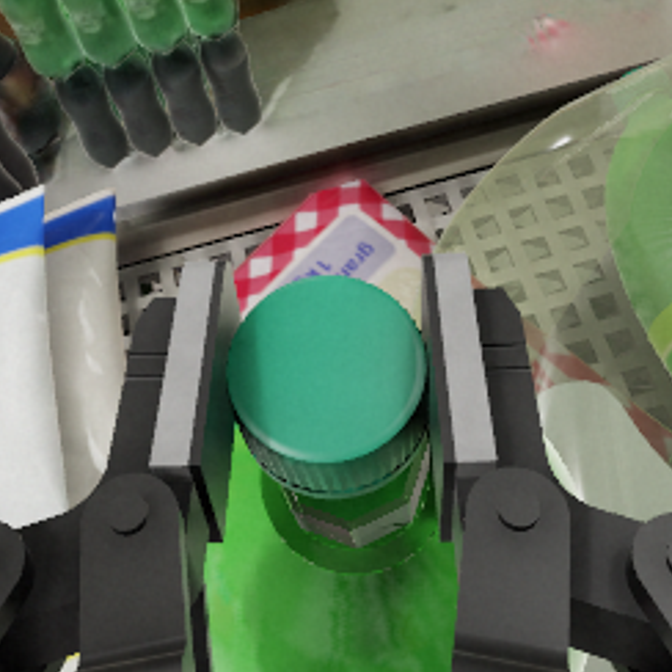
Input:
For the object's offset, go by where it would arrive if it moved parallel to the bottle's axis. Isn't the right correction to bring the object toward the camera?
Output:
Yes
